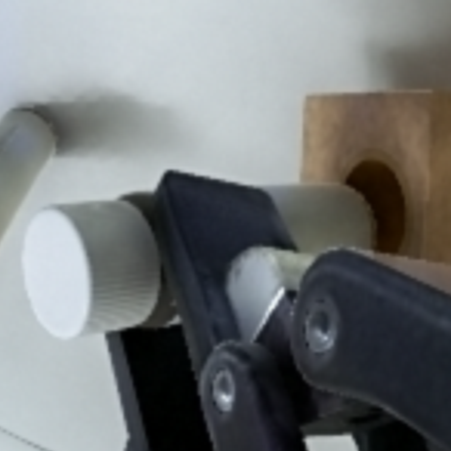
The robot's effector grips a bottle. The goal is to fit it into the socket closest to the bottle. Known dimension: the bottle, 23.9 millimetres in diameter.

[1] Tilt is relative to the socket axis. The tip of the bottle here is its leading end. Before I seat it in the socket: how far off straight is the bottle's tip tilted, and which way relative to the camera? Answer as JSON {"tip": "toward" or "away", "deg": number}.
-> {"tip": "away", "deg": 21}

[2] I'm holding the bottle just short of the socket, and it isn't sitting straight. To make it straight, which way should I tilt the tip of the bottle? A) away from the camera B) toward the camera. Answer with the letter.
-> B

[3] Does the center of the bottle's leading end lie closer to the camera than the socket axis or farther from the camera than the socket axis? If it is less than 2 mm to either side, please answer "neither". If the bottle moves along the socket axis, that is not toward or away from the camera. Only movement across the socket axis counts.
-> farther

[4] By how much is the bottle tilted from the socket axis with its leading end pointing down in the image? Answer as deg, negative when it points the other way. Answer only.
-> -3

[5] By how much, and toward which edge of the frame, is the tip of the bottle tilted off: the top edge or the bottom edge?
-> 3° toward the top edge
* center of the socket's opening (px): [370, 214]
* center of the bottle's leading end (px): [337, 231]
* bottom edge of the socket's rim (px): [372, 270]
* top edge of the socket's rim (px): [368, 158]
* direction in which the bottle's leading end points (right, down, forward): [0.53, -0.06, 0.84]
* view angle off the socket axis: 54 degrees
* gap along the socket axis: 6 mm
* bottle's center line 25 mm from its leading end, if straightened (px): [243, 236]
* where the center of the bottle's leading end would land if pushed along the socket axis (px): [358, 230]
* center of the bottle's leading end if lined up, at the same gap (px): [349, 215]
